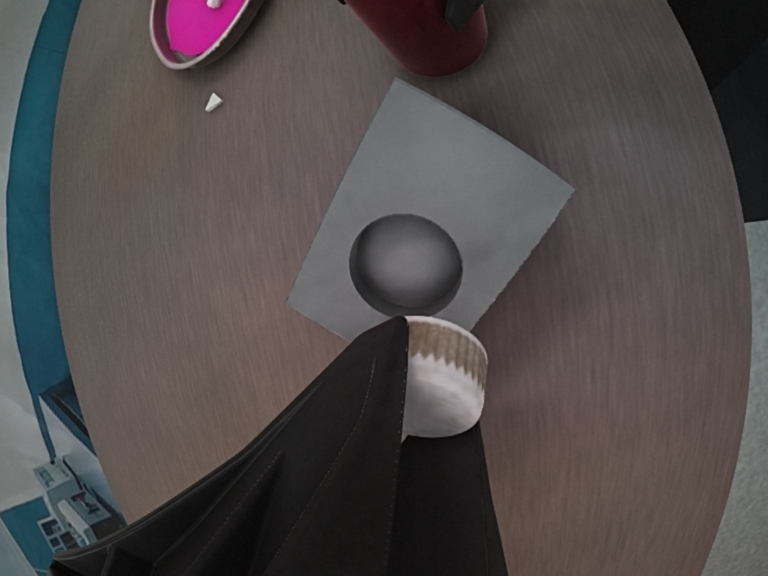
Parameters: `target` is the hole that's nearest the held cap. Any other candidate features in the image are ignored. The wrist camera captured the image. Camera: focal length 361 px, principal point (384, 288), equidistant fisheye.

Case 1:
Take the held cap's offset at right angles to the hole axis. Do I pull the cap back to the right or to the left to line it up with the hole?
left

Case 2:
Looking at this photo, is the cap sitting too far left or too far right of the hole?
It's sitting too far right.

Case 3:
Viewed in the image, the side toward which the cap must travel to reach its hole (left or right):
Left

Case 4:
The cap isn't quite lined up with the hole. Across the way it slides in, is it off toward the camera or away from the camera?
away

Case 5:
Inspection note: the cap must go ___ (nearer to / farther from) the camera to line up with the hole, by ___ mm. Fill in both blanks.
Nearer to, 6.7 mm

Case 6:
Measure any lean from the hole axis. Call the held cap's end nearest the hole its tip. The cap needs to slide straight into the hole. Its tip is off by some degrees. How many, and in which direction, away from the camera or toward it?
17 degrees, toward the camera.

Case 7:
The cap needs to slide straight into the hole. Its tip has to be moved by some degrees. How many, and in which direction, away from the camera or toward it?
17 degrees, away from the camera.
